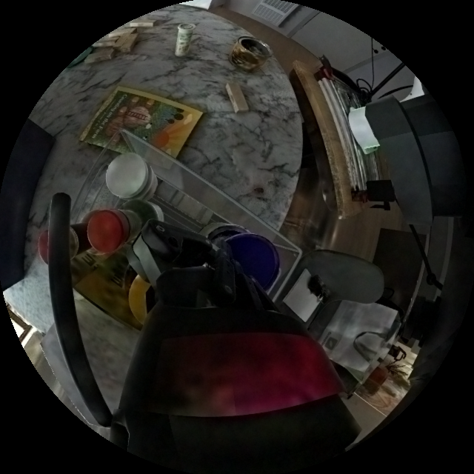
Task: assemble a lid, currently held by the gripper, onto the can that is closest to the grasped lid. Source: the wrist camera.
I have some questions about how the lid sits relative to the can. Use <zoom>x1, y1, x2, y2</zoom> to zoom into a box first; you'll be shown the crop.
<zoom>170, 210, 290, 330</zoom>
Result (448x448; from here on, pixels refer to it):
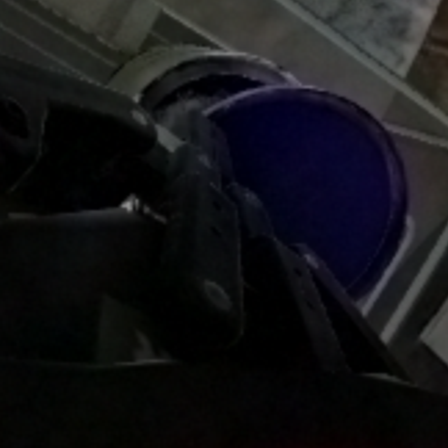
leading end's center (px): (275, 214)
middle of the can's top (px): (225, 169)
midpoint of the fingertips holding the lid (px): (184, 141)
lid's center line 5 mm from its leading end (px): (279, 221)
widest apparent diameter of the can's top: 231 px
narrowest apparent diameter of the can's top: 211 px
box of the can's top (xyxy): [110, 51, 328, 276]
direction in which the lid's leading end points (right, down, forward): [-0.24, -0.25, 0.94]
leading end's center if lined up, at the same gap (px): (264, 198)
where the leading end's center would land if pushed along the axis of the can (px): (234, 183)

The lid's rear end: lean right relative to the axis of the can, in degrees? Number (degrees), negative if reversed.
-7

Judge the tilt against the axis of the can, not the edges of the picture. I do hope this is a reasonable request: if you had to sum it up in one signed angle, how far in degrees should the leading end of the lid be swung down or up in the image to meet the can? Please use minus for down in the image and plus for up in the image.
-6°

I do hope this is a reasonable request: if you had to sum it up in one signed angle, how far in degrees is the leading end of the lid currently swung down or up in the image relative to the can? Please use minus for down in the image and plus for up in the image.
+6°

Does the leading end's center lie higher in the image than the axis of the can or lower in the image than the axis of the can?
lower

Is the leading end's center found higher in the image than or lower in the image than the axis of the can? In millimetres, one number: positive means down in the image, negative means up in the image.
+6.0
